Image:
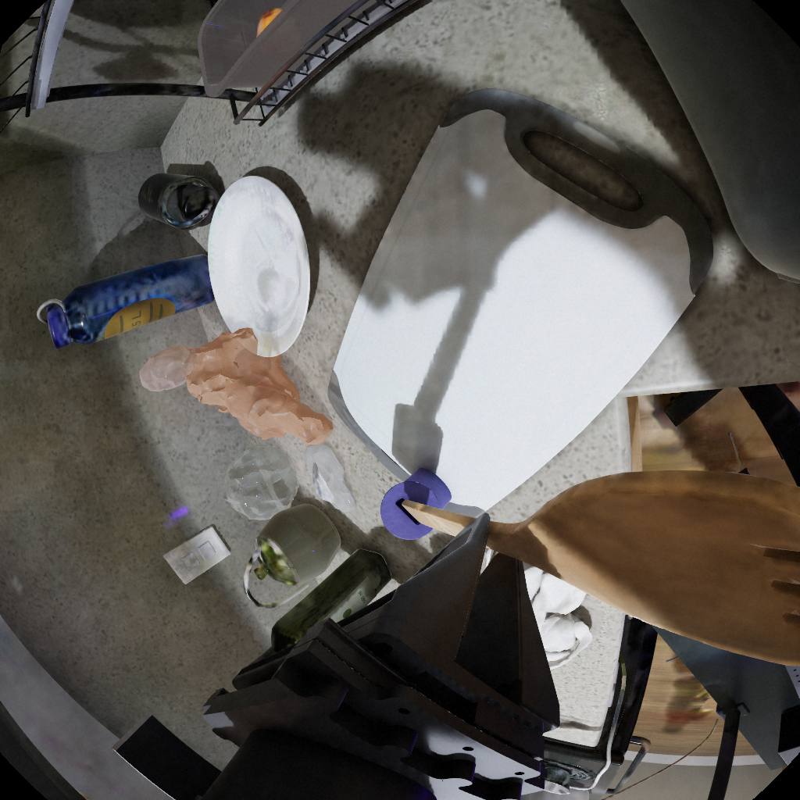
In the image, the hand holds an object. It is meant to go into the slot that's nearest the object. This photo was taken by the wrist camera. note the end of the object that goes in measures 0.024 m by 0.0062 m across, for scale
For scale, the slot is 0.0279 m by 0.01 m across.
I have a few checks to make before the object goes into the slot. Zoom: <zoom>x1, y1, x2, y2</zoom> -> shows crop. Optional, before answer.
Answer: <zoom>380, 470, 480, 570</zoom>
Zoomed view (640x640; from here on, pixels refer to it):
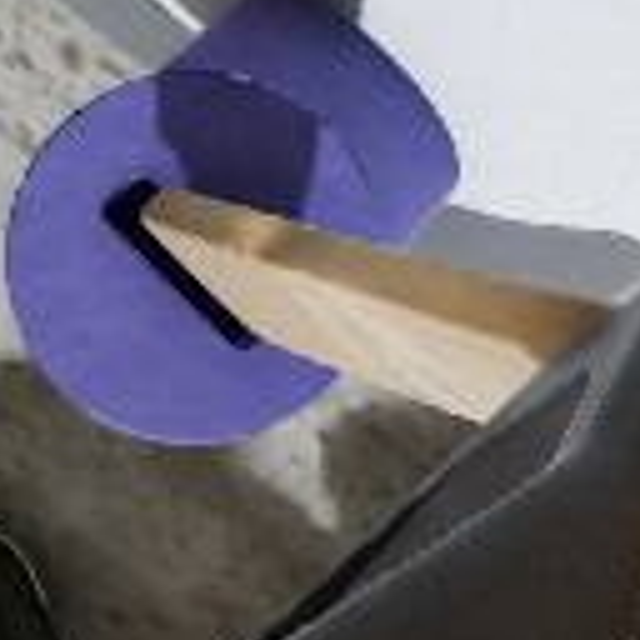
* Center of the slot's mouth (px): (195, 257)
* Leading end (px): (210, 261)
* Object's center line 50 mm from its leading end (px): (306, 295)
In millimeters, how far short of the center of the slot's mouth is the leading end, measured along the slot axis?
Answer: Can't tell exactly when looking along the axis: about 0 to 10 mm. A look from the side would settle it.
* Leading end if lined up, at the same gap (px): (196, 256)
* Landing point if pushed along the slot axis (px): (209, 261)
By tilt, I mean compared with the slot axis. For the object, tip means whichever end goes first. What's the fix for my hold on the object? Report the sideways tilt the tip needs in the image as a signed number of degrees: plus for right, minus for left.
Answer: 10°
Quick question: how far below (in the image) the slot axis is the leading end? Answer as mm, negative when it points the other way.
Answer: 0.6
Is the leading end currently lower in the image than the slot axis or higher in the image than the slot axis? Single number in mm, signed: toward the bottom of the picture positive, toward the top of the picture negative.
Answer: 0.6
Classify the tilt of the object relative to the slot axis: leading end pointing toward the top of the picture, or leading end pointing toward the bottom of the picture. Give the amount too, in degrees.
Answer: Up, 5°
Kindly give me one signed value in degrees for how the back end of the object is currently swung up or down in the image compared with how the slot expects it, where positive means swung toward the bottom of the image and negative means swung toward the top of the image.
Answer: +5°
